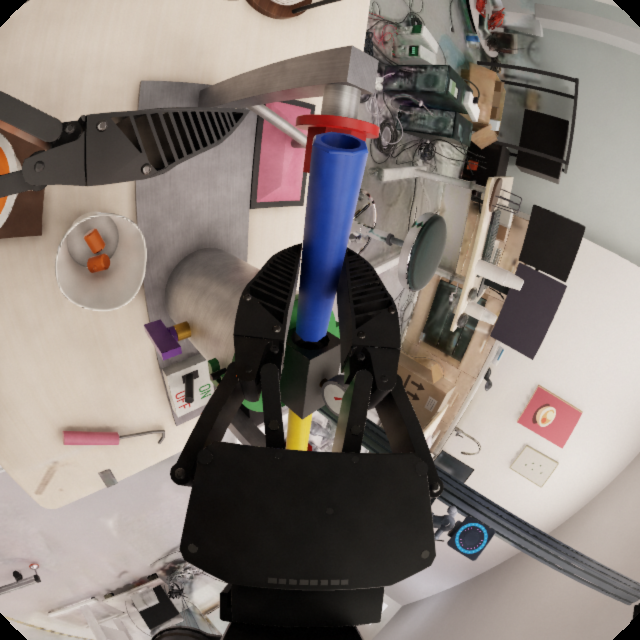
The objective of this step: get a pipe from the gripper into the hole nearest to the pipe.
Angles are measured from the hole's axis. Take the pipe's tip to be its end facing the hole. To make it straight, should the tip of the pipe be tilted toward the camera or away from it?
The tip should be tilted 25° toward the camera.
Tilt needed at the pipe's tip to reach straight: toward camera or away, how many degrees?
Toward, 25°
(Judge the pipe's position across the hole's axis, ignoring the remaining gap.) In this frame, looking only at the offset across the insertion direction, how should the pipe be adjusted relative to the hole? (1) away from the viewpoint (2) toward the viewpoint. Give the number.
1
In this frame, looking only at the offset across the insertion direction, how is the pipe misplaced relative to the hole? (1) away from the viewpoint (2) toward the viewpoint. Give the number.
2
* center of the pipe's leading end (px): (311, 329)
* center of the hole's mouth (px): (310, 338)
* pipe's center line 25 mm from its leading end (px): (314, 309)
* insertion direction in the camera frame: [-0.12, 0.85, 0.51]
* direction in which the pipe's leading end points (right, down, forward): [-0.11, 0.56, 0.82]
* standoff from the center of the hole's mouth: 11.0 mm
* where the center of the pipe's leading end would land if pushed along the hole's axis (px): (309, 341)
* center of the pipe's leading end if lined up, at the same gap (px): (311, 326)
